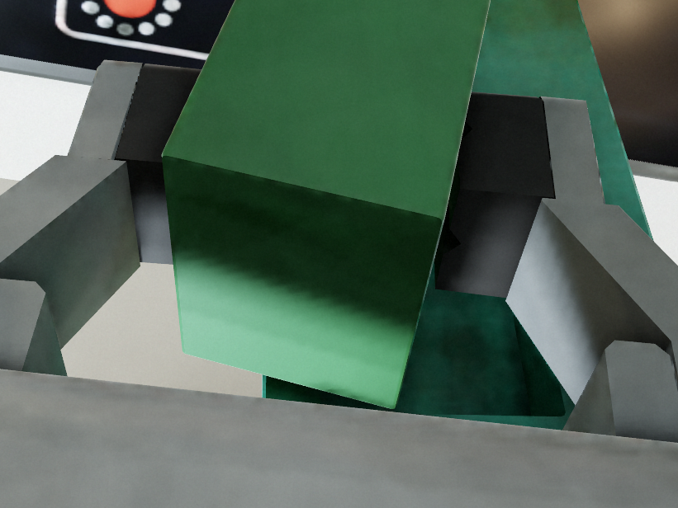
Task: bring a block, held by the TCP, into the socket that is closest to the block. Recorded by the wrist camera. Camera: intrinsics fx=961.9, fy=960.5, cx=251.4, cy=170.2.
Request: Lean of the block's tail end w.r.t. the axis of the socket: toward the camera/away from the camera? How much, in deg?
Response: 0.6° toward

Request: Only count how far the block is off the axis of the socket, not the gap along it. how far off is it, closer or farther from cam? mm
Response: closer, 3.4 mm

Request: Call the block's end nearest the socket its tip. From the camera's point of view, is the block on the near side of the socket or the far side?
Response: The near side.

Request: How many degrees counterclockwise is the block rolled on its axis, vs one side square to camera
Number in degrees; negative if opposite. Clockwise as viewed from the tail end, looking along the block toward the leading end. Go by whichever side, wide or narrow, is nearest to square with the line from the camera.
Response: -8.9

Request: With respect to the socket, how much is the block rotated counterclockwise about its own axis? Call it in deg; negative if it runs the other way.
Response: -15.4

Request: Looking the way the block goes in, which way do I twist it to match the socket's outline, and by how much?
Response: Counterclockwise, 15.4°

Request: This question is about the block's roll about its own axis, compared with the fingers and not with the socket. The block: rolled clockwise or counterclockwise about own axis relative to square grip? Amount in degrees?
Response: 9.7° clockwise

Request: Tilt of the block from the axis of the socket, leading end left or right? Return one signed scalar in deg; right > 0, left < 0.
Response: -0.2

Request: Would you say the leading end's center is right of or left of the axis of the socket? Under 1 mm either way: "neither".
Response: Left

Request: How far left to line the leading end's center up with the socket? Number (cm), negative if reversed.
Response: -1.35
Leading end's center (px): (324, 254)
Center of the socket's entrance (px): (426, 271)
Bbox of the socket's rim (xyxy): [313, 154, 566, 416]
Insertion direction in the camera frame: [0.00, 0.65, 0.76]
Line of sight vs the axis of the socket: 36.2°
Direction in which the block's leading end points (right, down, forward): [0.00, 0.65, 0.76]
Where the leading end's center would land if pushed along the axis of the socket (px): (322, 273)
